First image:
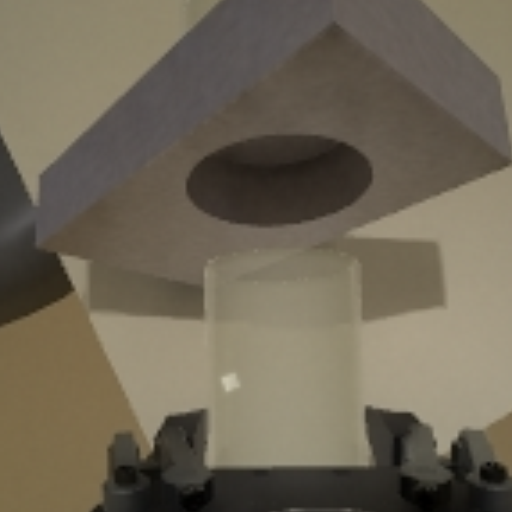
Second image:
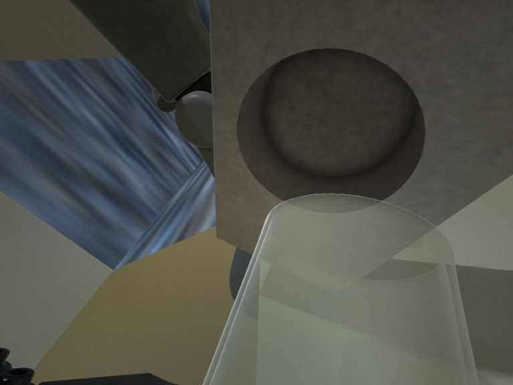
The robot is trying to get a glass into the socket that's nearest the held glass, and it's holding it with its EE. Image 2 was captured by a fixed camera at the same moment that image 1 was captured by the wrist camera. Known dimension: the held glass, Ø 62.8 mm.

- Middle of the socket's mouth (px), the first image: (278,187)
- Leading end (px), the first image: (281,266)
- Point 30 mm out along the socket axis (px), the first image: (283,265)
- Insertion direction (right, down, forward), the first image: [-0.04, -0.97, 0.24]
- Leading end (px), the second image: (342,245)
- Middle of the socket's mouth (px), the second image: (314,152)
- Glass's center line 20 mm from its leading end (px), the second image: (335,298)
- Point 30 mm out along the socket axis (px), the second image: (291,206)
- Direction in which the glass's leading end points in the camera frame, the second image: [0.34, -0.75, 0.57]
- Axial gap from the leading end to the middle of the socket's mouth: 18.3 mm
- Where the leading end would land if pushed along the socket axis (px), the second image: (347,212)
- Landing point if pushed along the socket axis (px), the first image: (278,225)

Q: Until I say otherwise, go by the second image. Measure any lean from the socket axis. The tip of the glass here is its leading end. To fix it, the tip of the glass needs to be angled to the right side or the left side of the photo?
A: It needs to be angled to the right side.

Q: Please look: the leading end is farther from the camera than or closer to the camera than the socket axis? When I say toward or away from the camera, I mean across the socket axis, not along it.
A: Farther

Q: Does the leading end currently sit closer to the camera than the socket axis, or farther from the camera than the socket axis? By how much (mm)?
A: 27.5 mm farther

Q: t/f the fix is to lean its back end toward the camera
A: true

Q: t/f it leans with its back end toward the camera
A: false

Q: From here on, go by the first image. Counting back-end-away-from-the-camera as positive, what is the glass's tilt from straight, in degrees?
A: 7 degrees

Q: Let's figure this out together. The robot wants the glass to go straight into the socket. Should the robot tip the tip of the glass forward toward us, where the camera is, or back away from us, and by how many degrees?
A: Back away from us, 7 degrees.
